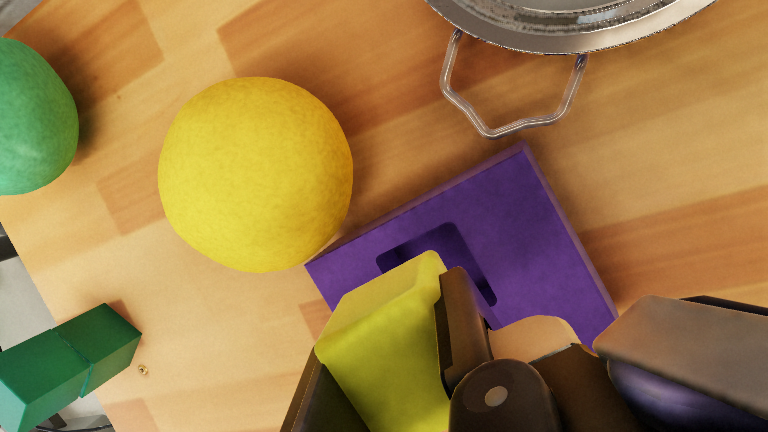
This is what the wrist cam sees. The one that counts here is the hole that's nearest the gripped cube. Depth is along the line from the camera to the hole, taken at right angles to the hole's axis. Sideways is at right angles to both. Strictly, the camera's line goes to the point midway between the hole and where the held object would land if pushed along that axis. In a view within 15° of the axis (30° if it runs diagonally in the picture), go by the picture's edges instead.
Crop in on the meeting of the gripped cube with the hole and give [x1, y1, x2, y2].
[270, 162, 540, 432]
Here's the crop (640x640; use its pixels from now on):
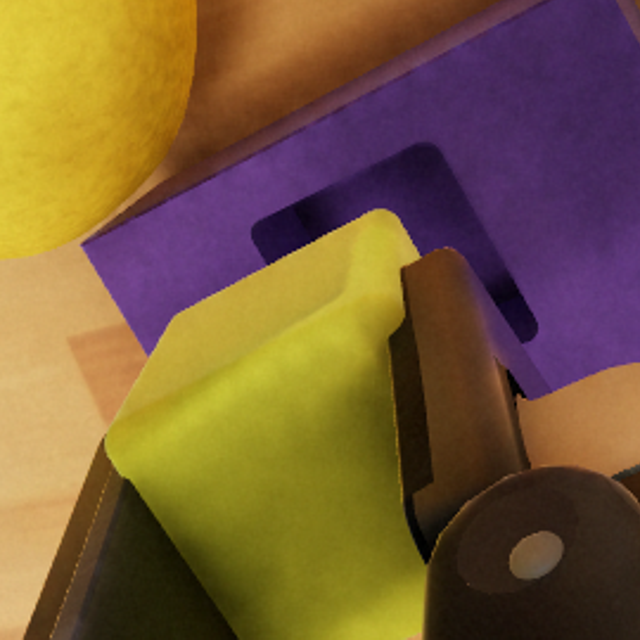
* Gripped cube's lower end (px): (339, 366)
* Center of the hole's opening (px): (389, 279)
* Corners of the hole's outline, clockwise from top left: (244, 227), (431, 135), (545, 335), (351, 407)
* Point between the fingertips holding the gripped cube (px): (331, 428)
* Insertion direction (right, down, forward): [0.32, -0.27, 0.91]
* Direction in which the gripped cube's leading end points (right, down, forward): [0.12, -0.19, 0.97]
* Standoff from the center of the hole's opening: 25.0 mm
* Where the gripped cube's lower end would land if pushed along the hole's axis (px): (387, 276)
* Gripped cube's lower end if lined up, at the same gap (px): (341, 370)
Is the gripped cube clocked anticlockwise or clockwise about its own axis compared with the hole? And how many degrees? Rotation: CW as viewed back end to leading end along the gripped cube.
0°
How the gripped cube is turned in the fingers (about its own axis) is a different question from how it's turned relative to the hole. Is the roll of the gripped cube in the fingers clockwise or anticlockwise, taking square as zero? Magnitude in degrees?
Clockwise, 2°
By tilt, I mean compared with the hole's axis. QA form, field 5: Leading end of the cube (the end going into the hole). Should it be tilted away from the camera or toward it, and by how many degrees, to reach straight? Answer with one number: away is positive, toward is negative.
-10°
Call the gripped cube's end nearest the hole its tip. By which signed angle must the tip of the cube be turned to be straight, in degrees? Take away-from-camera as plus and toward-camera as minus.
-10°
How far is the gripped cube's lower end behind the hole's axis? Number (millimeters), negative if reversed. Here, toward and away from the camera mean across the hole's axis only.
-0.3
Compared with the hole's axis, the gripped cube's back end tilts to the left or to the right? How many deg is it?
Right, 9°
